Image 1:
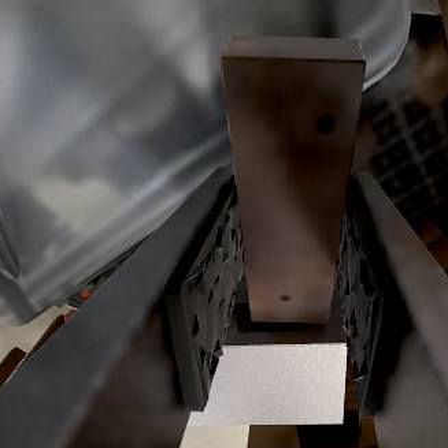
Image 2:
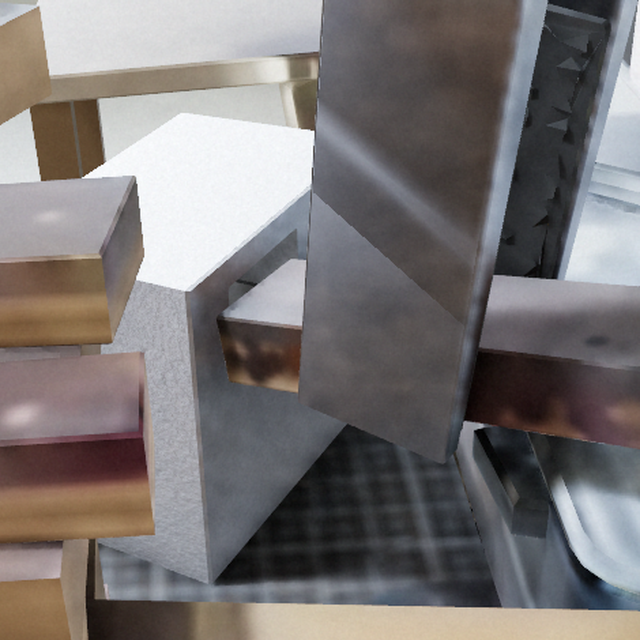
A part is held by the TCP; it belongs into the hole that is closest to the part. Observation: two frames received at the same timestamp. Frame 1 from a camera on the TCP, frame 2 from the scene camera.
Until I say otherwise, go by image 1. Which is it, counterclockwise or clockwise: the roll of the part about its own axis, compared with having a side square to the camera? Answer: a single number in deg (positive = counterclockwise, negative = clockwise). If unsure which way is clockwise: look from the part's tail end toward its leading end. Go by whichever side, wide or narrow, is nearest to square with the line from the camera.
-1
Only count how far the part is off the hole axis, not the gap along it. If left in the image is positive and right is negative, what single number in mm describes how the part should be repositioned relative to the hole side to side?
+7.5 mm
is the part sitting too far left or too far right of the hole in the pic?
too far right
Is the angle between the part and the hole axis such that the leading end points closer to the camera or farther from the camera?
Farther
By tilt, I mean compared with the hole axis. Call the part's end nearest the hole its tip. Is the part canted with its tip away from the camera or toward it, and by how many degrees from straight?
Tip away from the camera, 10°
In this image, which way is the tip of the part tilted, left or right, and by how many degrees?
Left, 3 degrees
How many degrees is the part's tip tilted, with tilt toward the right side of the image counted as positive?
-3°
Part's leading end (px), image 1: (290, 307)
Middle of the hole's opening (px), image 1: (266, 316)
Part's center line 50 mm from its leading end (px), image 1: (292, 147)
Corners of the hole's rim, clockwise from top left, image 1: (231, 303), (305, 301), (305, 331), (224, 333)
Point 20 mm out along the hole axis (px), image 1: (259, 262)
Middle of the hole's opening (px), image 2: (265, 291)
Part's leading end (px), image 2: (259, 319)
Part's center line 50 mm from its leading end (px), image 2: (561, 355)
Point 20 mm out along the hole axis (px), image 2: (375, 316)
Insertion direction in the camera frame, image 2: [-0.82, -0.24, 0.52]
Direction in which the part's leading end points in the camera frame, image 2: [-0.75, -0.14, 0.65]
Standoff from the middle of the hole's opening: 3.0 mm
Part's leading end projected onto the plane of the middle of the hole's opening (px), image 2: (243, 315)
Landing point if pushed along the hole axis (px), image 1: (291, 314)
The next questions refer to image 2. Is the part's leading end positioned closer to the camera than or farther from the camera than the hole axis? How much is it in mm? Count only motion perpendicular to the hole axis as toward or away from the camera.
Closer, 5.9 mm
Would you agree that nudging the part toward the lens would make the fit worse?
Yes
